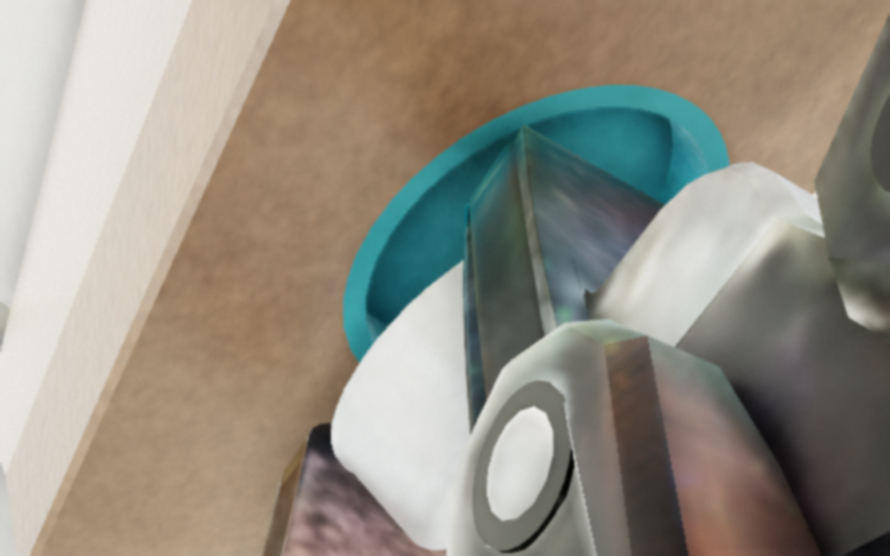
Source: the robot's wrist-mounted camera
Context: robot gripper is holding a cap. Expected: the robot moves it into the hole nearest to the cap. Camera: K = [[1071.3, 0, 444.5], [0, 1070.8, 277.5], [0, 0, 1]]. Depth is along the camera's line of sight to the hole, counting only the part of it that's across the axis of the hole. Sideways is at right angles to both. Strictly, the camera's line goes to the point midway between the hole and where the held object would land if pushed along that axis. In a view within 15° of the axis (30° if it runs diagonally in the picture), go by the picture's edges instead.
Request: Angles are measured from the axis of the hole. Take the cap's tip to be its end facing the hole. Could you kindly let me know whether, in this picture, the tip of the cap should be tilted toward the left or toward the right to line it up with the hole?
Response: The tip should be tilted toward the right.
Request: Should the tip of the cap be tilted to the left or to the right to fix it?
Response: The tip should be tilted to the right.
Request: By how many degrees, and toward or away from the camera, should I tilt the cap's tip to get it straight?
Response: 11.5 degrees, away from the camera.
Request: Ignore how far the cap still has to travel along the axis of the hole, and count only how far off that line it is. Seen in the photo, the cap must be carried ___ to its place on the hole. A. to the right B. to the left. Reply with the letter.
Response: A
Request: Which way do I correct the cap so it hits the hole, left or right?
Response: right
